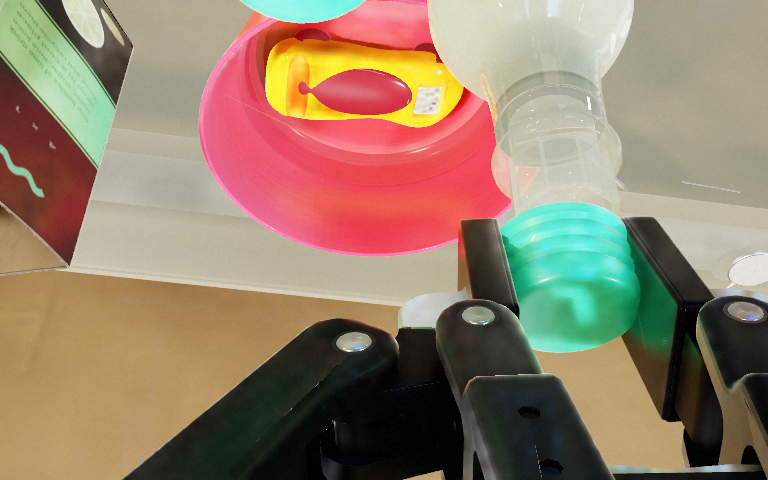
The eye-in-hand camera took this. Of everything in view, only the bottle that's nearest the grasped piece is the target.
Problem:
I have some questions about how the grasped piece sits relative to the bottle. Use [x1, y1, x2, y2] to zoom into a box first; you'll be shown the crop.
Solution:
[430, 140, 650, 360]
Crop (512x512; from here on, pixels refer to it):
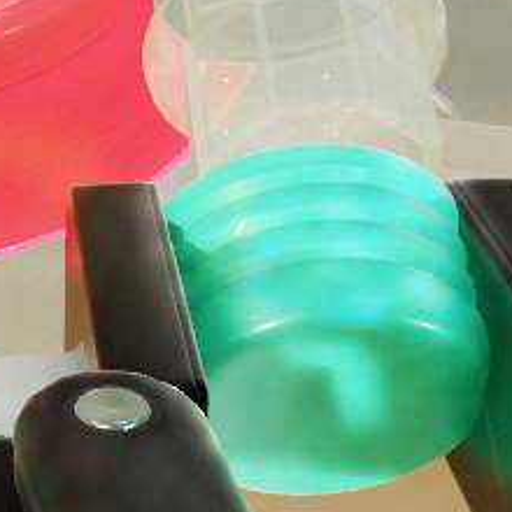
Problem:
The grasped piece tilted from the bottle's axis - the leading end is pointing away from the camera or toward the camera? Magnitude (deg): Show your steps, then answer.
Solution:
Leading end at (298, 242)
10 mm back along its center line: (315, 341)
If it were straight, that would be at (314, 338)
The difference has a component of 3.2 px away from the camera
At about 7.82 px/mm, that's 3.2 / 7.82 = 0.4 mm
Its rear end leans asin(0.4 / 10) = 2° that way, so its leading end points toward the camera
Answer: toward, 2°
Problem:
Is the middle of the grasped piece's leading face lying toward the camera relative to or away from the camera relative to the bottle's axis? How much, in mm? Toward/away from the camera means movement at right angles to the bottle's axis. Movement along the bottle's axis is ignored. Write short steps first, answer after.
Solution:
Leading end at (298, 242), bottle at (318, 185)
Gap along the axis ≈ 2.3 mm
Pushed straight on, it lands at (294, 220)
Its miss has a component of 30.5 px away from the camera
Scale that way ≈ 8.11 px/mm
Offset = 30.5 / 8.11 = 3.8 mm
Answer: away, 3.8 mm
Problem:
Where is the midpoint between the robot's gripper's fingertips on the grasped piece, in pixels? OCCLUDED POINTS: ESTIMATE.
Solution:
(291, 284)
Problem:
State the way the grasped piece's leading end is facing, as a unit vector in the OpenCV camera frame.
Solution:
[-0.01, -0.78, 0.63]
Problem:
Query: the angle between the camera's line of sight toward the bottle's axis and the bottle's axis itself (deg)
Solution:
48°
